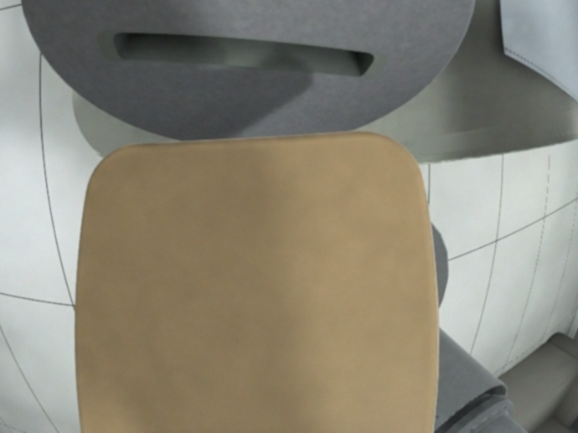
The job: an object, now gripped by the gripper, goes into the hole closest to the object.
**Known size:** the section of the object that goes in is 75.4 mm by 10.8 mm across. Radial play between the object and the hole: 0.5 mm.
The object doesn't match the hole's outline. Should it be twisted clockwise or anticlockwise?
clockwise

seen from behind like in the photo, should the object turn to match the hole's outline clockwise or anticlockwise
clockwise

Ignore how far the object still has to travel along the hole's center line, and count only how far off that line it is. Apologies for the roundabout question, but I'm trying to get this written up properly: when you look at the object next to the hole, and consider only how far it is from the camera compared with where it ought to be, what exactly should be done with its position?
Move it farther from the camera

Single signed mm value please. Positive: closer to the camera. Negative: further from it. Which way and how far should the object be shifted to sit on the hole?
-3.4

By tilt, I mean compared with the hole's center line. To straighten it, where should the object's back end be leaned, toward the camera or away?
It should be leaned toward the camera.

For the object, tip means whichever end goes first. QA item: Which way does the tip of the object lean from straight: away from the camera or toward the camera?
The tip leans 2.6° toward the camera.

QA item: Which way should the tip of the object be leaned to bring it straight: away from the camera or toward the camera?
The tip should be leaned 2.6° away from the camera.
